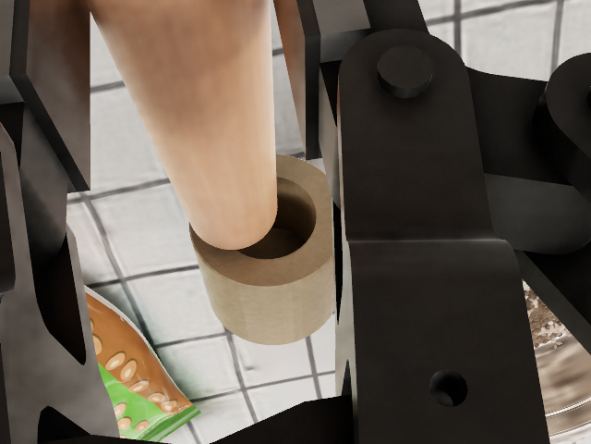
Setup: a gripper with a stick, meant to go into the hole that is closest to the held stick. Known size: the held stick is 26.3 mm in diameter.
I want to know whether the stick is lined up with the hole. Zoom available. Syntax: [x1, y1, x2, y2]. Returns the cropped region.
[90, 0, 450, 360]
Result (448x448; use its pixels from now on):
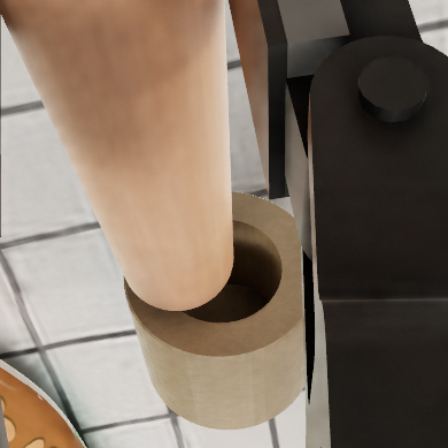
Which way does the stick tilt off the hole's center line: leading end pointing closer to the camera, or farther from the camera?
farther
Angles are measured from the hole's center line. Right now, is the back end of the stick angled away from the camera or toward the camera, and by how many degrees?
Toward the camera, 15 degrees
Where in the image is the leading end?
x=178, y=259
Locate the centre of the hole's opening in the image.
x=221, y=269
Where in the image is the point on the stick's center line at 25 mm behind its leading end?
x=169, y=223
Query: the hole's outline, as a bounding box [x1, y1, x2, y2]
[161, 219, 281, 322]
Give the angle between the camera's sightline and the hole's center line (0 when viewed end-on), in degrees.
32
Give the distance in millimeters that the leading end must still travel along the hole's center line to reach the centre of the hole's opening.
5.4 mm
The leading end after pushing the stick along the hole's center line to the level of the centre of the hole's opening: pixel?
x=180, y=271
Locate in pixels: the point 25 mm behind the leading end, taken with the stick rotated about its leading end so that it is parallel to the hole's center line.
x=166, y=196
